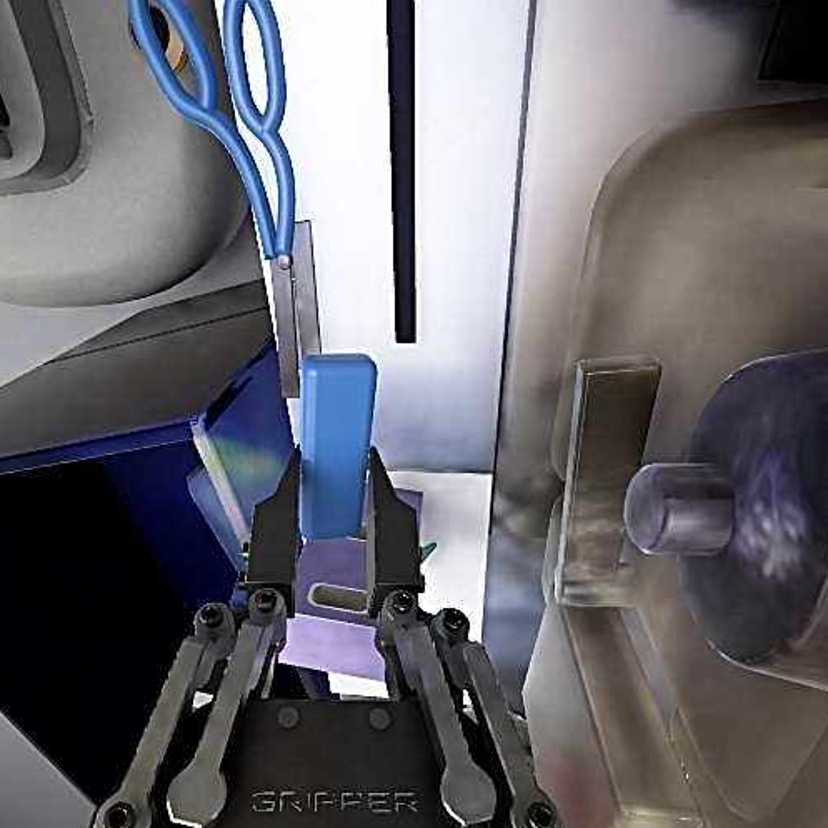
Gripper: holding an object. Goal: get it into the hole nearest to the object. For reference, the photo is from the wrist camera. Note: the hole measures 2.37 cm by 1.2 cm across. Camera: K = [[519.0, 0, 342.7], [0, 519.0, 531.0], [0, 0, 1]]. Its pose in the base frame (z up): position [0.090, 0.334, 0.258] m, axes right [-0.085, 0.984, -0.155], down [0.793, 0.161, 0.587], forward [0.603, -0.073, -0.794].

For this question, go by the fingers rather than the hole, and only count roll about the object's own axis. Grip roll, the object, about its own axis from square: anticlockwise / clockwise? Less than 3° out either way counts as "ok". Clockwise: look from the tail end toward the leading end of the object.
anticlockwise
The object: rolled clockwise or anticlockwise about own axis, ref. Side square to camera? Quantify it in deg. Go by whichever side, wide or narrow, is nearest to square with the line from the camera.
anticlockwise, 16°
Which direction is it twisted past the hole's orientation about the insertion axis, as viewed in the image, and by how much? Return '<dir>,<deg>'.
counterclockwise,24
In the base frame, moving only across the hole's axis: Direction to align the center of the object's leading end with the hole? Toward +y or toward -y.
+y
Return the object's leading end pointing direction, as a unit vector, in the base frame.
[1.00, 0.02, -0.03]
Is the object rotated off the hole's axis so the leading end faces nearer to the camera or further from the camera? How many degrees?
further, 2°
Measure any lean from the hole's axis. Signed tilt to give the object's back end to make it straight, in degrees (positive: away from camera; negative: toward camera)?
+2°
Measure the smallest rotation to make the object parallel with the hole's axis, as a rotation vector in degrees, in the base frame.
[0, -2, -1]
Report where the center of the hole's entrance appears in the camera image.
[340, 598]
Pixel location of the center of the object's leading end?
[330, 533]
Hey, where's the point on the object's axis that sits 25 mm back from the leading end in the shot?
[333, 478]
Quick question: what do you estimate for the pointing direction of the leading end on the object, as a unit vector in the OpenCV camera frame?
[-0.06, 0.78, 0.63]
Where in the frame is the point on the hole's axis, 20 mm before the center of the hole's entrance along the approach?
[344, 561]
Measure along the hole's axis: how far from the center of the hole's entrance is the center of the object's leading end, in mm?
33.2 mm
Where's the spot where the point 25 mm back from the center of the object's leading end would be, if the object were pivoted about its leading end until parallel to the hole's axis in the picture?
[335, 477]
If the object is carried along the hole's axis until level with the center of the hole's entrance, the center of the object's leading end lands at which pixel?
[324, 596]
